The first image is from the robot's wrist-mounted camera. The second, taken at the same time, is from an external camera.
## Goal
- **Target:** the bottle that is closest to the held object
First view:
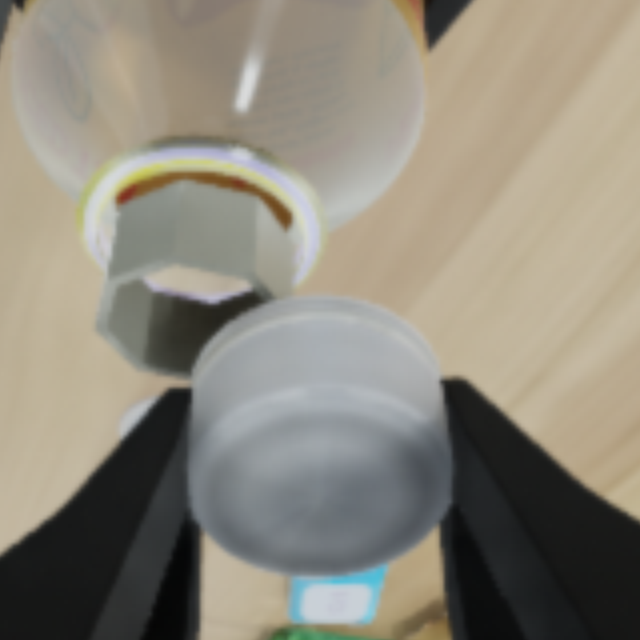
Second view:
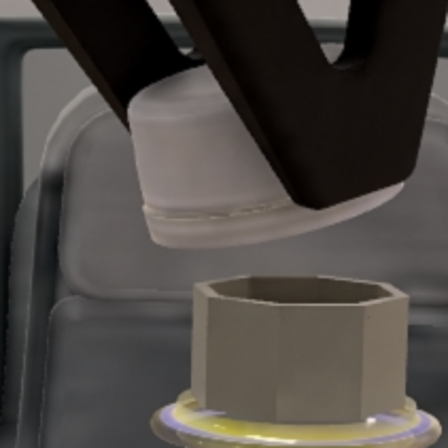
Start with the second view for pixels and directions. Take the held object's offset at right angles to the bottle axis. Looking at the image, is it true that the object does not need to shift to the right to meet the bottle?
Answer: No
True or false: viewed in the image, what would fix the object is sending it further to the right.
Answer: True
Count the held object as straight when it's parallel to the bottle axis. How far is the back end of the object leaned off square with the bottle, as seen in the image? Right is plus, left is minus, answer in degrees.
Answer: -14°
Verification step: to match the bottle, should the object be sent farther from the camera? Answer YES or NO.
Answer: NO
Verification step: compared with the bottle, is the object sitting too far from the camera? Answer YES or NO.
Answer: YES
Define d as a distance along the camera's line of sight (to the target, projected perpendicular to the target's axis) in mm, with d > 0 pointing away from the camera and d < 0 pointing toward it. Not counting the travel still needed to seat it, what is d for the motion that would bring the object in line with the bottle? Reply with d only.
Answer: -15.3
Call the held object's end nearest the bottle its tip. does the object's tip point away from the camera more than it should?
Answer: yes
